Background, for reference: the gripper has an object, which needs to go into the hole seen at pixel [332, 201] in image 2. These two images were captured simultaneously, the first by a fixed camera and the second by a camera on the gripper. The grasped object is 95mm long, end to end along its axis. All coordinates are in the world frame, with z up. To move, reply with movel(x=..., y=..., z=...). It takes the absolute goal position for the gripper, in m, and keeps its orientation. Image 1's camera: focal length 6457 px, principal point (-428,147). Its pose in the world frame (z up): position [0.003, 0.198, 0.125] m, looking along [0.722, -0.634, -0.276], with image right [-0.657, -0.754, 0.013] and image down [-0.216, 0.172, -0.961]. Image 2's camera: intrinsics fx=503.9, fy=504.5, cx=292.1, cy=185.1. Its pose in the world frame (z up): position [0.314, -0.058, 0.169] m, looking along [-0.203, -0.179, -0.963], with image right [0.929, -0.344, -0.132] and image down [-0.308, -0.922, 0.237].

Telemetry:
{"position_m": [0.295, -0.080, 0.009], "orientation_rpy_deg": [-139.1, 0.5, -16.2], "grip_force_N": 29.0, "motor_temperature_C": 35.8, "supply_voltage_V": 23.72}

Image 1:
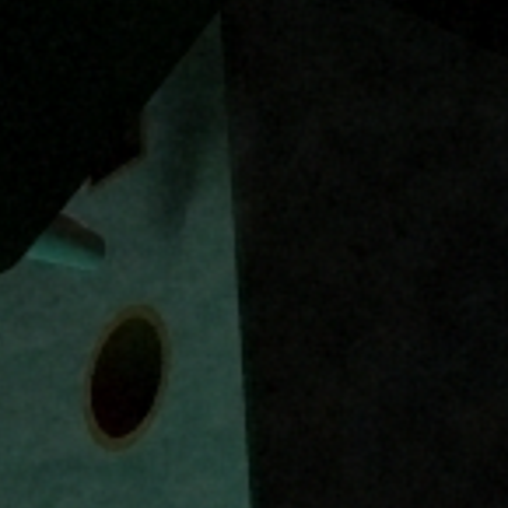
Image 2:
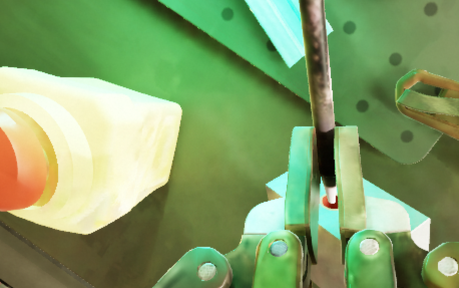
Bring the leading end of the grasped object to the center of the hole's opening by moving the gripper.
movel(x=0.294, y=-0.082, z=0.000)
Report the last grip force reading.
29.0 N
